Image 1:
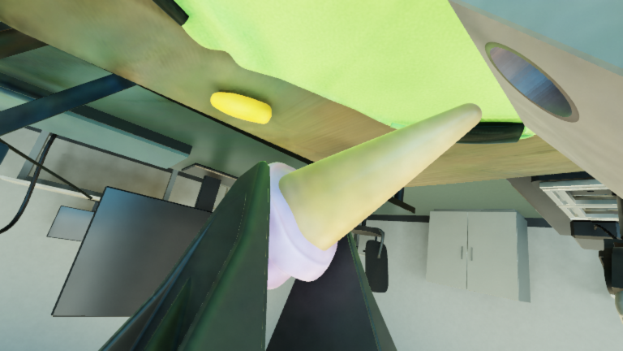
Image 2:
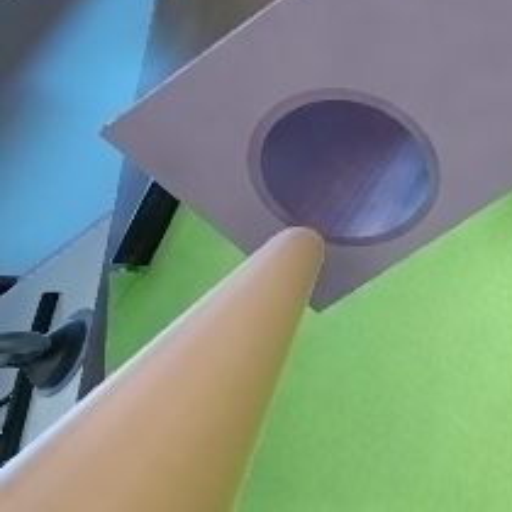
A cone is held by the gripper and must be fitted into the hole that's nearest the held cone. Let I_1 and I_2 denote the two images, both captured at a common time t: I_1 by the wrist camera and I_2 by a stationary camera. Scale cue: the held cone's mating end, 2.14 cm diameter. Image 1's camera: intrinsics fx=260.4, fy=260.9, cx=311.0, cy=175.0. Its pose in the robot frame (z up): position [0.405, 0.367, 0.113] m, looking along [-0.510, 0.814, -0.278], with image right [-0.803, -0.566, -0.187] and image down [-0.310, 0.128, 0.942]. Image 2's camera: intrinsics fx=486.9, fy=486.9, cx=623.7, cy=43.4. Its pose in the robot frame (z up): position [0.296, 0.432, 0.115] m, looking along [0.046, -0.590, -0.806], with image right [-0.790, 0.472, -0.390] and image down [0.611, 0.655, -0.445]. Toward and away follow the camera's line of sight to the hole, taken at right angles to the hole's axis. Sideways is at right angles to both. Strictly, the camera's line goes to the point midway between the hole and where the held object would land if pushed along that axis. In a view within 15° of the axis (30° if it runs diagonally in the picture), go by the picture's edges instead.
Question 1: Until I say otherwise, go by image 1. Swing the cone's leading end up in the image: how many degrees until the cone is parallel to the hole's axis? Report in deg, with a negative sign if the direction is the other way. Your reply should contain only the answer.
10

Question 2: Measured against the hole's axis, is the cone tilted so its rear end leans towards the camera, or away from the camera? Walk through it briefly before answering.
If it were straight, the cone would be seen about 85° from end-on
It's seen about 80° from end-on
Its rear end leans 85 - 80 = 5° towards the camera, so its leading end points away from the camera
Final answer: towards
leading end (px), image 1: (480, 108)
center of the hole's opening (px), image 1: (527, 82)
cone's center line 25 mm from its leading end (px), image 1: (390, 160)
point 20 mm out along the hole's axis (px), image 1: (451, 142)
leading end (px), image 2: (309, 233)
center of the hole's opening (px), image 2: (346, 171)
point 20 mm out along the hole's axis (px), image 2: (258, 281)
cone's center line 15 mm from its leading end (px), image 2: (219, 360)
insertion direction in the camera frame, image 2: [-0.09, -0.31, 0.94]
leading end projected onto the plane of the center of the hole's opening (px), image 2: (345, 185)
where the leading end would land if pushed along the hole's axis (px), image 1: (520, 75)
